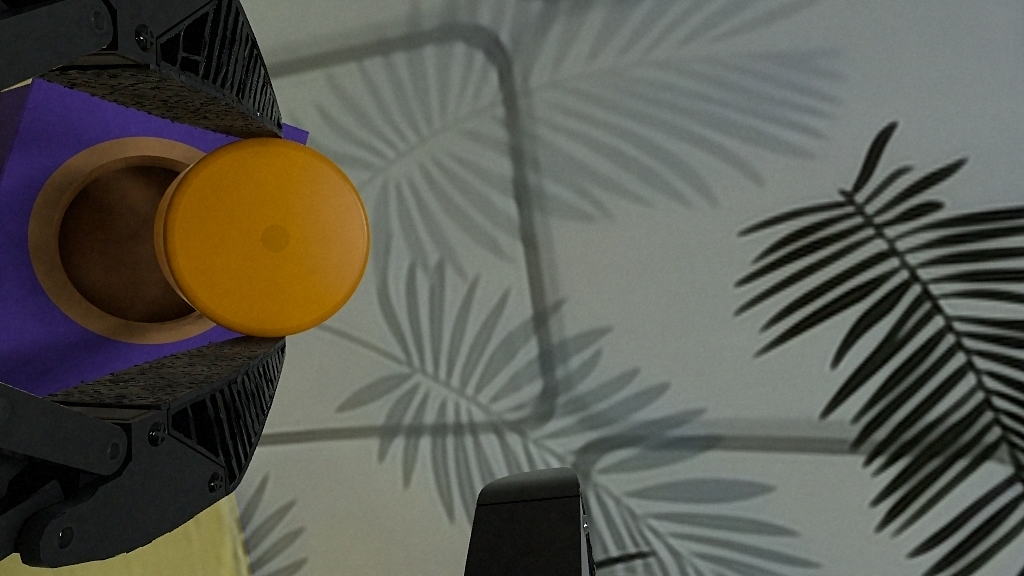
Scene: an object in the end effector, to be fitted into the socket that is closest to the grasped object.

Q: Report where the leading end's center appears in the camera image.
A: (249, 237)
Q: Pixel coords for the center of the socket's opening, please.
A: (153, 240)
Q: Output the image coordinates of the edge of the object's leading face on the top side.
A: (250, 151)
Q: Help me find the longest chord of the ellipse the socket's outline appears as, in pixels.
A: 193
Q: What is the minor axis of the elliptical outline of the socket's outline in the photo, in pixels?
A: 169
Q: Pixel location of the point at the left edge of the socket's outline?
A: (51, 237)
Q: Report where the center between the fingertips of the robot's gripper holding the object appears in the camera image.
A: (275, 238)
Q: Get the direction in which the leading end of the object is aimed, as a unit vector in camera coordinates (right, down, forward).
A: [-0.52, -0.07, 0.85]
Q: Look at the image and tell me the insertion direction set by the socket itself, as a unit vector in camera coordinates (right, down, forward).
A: [-0.48, 0.00, 0.87]
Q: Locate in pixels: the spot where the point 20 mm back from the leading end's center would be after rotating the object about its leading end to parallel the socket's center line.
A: (259, 232)
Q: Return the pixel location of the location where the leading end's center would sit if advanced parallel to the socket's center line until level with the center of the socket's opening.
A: (237, 242)
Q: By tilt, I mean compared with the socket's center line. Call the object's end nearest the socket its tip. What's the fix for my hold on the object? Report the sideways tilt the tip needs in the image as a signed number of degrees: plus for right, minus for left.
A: 2°
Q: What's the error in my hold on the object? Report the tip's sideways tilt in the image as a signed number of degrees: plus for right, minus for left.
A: -2°
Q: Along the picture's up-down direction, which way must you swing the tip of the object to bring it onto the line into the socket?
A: Downward
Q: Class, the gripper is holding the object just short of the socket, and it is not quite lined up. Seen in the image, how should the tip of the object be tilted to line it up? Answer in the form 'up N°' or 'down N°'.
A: down 4°
